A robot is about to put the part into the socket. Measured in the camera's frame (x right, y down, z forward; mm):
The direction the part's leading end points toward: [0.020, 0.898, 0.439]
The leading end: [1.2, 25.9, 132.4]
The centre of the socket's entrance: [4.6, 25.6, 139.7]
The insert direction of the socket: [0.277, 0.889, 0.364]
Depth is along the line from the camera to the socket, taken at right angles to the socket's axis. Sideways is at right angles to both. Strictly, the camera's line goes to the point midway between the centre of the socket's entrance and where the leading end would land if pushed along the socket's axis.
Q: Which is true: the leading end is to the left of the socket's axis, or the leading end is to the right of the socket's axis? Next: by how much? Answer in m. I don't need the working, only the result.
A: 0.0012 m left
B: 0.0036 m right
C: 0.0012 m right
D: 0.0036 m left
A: D

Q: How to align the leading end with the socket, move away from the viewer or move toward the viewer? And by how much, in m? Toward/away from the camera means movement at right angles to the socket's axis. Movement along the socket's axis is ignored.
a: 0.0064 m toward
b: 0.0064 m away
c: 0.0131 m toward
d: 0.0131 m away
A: b

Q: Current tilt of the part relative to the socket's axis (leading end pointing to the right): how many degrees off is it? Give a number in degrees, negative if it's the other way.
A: -14

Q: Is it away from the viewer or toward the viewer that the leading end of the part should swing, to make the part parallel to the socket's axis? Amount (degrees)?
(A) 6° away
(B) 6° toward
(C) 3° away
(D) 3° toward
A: B
